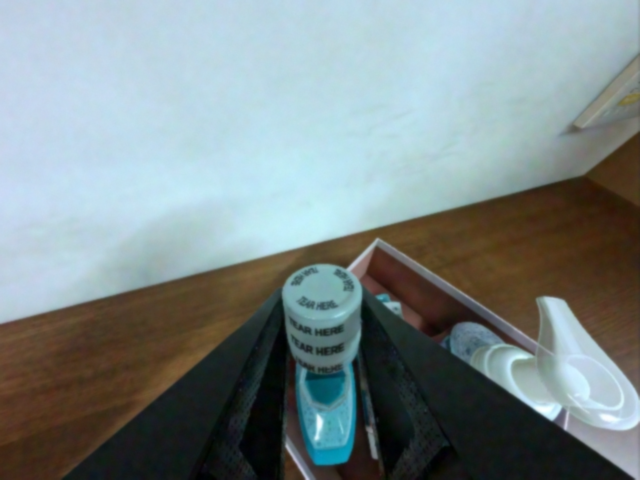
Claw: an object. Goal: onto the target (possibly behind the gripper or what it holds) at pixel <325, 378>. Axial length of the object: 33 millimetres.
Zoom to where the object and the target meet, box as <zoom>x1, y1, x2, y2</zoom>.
<zoom>250, 260, 430, 440</zoom>
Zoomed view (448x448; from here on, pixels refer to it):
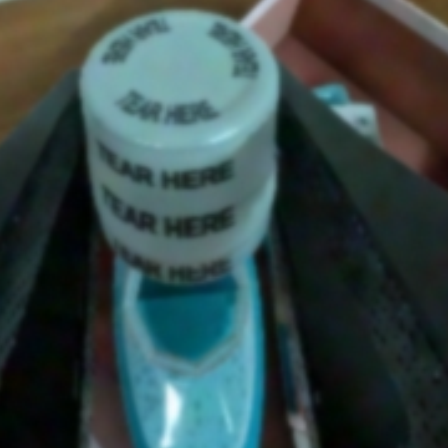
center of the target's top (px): (187, 294)
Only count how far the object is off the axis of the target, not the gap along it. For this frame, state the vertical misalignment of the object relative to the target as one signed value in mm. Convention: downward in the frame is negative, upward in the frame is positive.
+14.7 mm
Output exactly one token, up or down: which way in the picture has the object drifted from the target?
up
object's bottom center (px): (184, 197)
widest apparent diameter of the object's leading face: 171 px
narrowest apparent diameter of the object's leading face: 157 px
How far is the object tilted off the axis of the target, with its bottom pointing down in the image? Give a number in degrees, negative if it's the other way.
26
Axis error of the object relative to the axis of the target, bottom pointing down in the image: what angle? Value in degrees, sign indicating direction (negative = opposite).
26
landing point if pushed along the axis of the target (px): (184, 215)
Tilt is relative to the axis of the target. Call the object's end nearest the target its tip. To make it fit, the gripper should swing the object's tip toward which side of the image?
Left
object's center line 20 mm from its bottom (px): (181, 120)
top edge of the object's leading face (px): (184, 130)
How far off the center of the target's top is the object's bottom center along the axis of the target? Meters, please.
Unclear when looking along the axis: probably 0.0120 to 0.0250 m. A look from the side would settle it.
